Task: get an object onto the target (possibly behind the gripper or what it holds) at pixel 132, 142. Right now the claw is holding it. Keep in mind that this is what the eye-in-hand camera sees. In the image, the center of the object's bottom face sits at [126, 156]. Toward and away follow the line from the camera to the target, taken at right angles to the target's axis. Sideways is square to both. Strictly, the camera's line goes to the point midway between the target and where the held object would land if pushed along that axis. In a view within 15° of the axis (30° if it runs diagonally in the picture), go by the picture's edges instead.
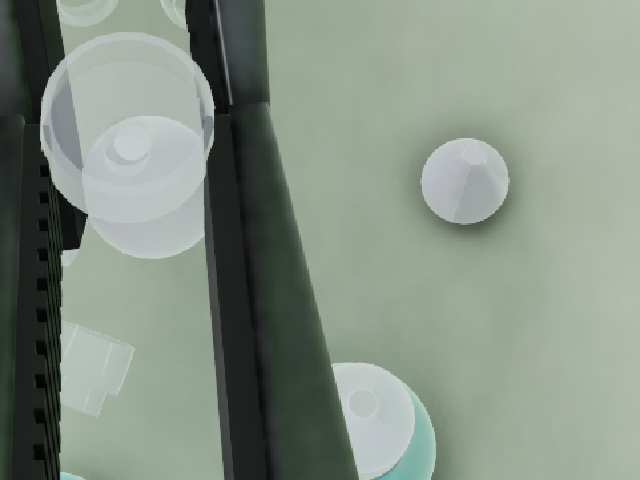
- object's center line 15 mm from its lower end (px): [127, 117]
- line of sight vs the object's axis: 17°
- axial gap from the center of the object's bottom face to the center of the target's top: 8.2 mm
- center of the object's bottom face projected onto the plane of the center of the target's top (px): [134, 173]
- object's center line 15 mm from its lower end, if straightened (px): [110, 119]

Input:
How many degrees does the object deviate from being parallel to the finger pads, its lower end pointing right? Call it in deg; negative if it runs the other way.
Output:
-2

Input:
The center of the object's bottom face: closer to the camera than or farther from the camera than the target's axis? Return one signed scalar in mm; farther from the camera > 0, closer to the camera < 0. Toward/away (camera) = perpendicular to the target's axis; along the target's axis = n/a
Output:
-3.8

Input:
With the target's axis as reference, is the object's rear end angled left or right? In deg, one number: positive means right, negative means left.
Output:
7
